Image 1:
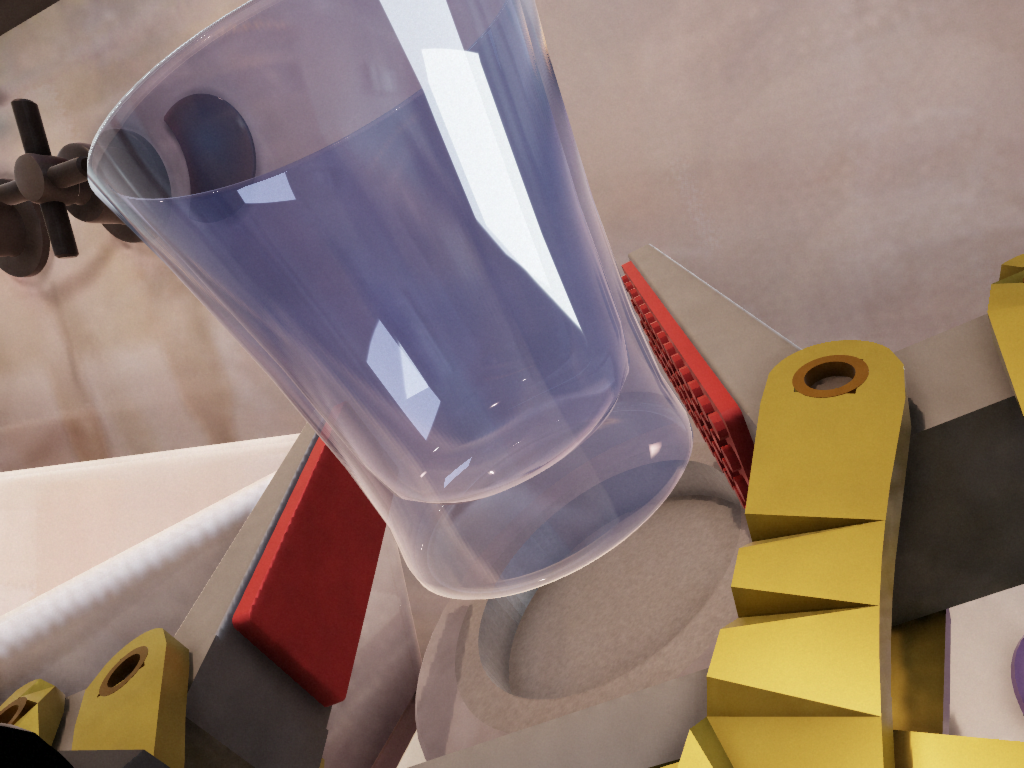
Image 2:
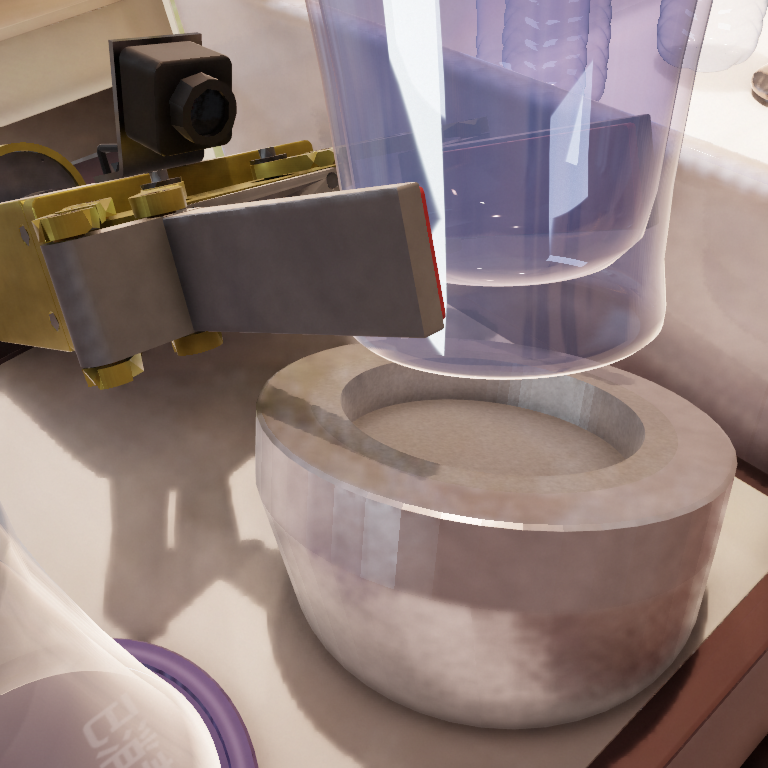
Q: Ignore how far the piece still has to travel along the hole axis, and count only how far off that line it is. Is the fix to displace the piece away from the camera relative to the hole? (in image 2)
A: Yes

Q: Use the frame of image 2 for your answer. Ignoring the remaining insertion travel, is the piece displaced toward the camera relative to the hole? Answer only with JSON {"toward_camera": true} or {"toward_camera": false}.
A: {"toward_camera": true}

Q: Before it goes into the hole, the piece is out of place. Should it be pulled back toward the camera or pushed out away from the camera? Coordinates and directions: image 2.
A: Pushed out

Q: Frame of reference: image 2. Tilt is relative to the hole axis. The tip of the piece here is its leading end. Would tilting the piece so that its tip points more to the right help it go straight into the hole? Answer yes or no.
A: no

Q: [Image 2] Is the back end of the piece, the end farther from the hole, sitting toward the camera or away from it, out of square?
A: Toward the camera

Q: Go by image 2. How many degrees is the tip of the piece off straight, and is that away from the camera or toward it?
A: 6°, away from the camera

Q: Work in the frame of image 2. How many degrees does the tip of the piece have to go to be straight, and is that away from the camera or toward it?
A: 6°, toward the camera
